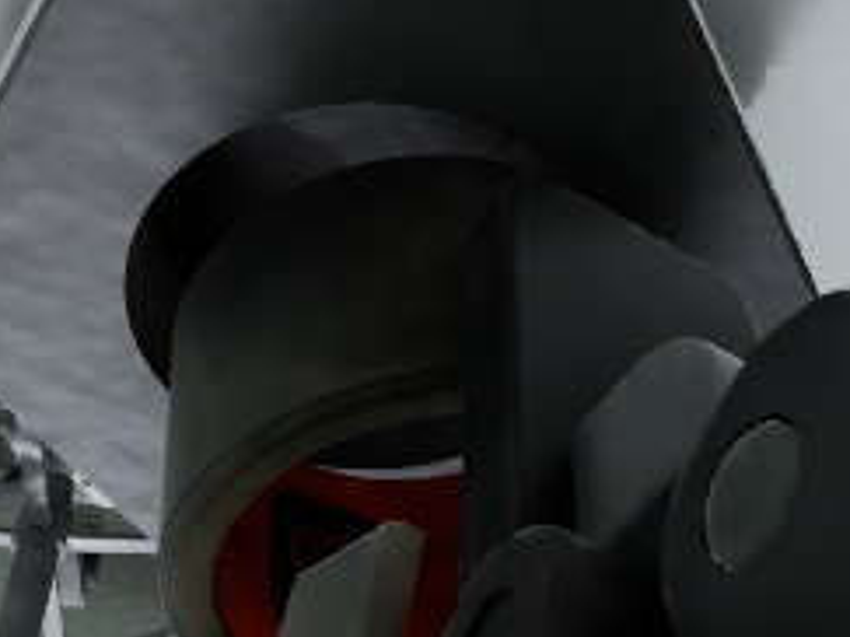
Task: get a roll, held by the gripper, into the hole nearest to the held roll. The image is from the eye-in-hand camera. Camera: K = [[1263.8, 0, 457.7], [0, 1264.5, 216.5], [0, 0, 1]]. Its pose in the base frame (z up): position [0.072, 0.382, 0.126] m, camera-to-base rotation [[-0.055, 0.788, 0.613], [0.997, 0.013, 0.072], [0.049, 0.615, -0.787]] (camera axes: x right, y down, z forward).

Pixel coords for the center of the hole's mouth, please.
[370, 308]
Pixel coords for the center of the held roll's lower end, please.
[417, 348]
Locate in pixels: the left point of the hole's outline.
[124, 312]
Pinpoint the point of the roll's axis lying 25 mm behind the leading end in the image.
[449, 564]
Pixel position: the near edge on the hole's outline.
[365, 102]
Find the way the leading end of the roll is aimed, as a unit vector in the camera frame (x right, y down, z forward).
[-0.13, -0.61, 0.78]
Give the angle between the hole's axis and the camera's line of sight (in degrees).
42 deg
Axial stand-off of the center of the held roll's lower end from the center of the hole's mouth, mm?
3 mm
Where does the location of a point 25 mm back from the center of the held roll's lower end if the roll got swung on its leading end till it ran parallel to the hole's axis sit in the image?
[424, 566]
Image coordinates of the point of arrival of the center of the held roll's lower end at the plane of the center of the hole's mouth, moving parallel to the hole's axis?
[416, 328]
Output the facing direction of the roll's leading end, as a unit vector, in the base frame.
[0.00, -0.08, -1.00]
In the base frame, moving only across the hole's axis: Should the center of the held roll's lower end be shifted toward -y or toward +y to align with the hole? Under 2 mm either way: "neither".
-y
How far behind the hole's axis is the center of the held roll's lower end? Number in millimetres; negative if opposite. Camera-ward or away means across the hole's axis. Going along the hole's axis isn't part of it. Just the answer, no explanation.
3
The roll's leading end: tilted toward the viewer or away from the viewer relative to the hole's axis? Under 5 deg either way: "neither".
neither
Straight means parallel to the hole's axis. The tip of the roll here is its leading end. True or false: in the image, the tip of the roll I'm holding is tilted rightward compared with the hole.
False
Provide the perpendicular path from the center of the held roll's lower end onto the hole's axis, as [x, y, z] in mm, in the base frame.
[-2.6, -4.5, 0.0]
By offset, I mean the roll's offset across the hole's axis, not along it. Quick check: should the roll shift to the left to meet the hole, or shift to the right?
It should shift to the left.
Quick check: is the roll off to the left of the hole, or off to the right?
It's off to the right.
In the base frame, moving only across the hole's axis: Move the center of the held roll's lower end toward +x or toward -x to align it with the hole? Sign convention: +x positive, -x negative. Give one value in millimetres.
-3
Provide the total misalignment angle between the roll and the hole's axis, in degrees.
4 deg
